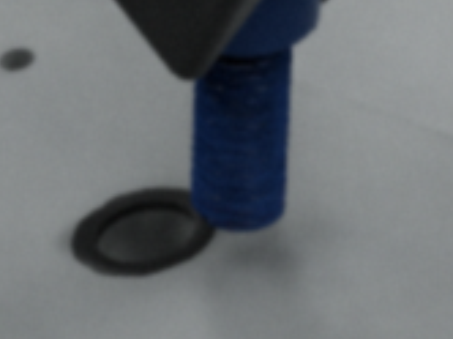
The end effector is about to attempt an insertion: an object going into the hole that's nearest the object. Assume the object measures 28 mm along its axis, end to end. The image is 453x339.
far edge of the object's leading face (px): [231, 174]
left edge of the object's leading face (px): [190, 208]
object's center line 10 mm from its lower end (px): [237, 110]
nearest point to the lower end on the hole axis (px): [135, 187]
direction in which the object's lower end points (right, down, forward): [0.03, 0.79, 0.62]
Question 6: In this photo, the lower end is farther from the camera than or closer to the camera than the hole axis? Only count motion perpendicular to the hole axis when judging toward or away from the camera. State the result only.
closer
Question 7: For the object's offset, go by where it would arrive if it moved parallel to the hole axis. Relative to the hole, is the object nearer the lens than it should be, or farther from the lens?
Nearer
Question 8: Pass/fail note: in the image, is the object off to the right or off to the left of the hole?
Off to the right
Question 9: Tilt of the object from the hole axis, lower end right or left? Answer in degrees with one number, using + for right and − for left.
-9
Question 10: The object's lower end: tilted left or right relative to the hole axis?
left
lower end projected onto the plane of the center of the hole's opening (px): [248, 248]
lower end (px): [238, 203]
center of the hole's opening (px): [145, 231]
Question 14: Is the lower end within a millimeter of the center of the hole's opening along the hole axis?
no
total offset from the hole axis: 1.01 cm
